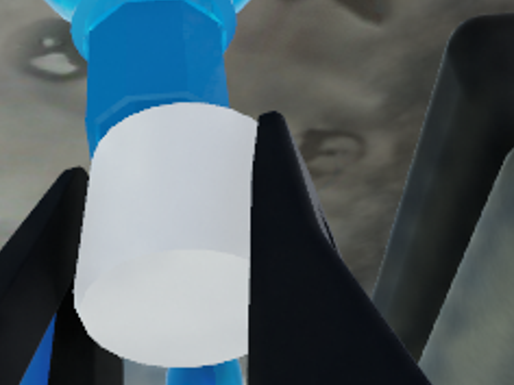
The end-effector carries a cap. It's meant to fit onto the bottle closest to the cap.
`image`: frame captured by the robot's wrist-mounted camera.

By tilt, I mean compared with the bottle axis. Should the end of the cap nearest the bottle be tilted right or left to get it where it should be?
left
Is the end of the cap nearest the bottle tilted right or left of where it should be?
right
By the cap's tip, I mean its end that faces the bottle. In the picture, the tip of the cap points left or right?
right
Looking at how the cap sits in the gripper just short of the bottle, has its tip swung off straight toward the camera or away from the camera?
Its tip has swung 6.7° away from the camera.
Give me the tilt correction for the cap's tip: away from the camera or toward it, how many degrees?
Toward the camera, 6.7°
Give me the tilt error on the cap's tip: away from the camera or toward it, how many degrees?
Away from the camera, 6.7°
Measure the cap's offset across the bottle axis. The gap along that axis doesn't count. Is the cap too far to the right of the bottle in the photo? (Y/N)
Y
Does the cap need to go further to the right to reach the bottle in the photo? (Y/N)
N
